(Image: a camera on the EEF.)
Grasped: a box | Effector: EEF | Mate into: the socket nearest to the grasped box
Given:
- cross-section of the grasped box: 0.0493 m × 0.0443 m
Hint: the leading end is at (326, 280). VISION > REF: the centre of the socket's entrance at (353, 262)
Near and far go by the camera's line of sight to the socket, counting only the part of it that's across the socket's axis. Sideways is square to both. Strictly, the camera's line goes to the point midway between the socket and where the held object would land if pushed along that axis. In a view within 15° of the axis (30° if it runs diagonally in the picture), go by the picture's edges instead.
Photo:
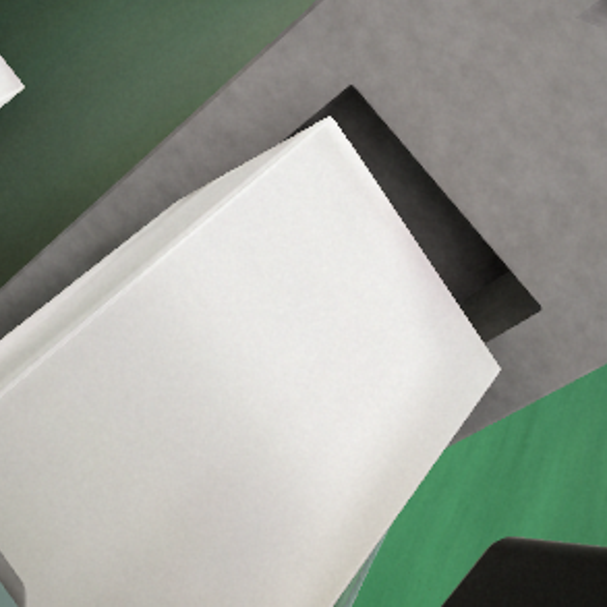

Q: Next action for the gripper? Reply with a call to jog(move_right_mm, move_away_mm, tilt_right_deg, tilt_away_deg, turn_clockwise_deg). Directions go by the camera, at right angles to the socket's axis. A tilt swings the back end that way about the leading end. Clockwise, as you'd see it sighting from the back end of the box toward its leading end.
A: jog(2.1, 0.3, 6, -14, -7)

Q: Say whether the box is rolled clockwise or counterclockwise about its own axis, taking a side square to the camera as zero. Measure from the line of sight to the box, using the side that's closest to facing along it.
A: clockwise
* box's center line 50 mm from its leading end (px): (141, 468)
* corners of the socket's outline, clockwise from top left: (184, 221), (351, 83), (543, 309), (355, 418)
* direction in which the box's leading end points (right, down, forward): [0.58, -0.48, 0.66]
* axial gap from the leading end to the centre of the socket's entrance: 10 mm
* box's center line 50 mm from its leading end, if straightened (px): (202, 450)
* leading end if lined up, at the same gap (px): (335, 288)
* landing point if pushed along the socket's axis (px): (344, 254)
